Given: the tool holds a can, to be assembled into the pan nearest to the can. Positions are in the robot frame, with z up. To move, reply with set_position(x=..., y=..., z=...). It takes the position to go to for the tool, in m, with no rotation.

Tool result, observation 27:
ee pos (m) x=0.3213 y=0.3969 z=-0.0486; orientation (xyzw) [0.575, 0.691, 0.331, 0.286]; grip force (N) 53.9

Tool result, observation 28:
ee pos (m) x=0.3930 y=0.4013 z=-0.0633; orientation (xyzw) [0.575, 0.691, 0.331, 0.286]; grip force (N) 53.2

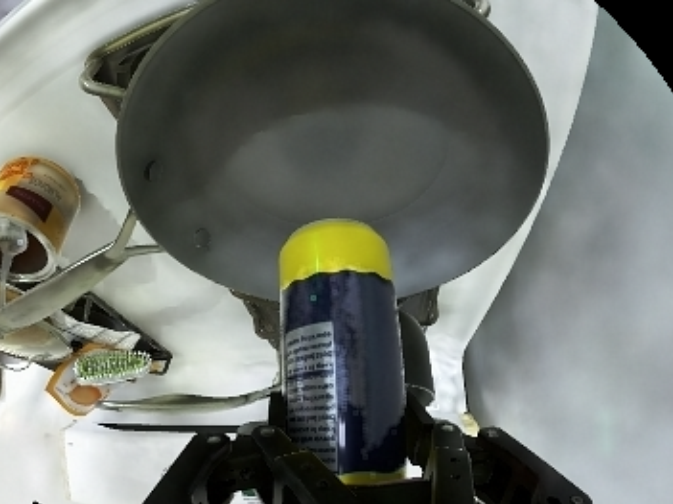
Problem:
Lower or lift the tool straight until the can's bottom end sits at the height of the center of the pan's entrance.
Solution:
set_position(x=0.3930, y=0.4013, z=-0.0670)
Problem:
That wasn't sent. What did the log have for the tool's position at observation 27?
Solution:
x=0.3213 y=0.3969 z=-0.0486
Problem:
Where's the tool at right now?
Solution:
x=0.3930 y=0.4013 z=-0.0633
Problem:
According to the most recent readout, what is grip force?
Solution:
53.2 N
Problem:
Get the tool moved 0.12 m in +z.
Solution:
set_position(x=0.3930, y=0.4013, z=0.0567)
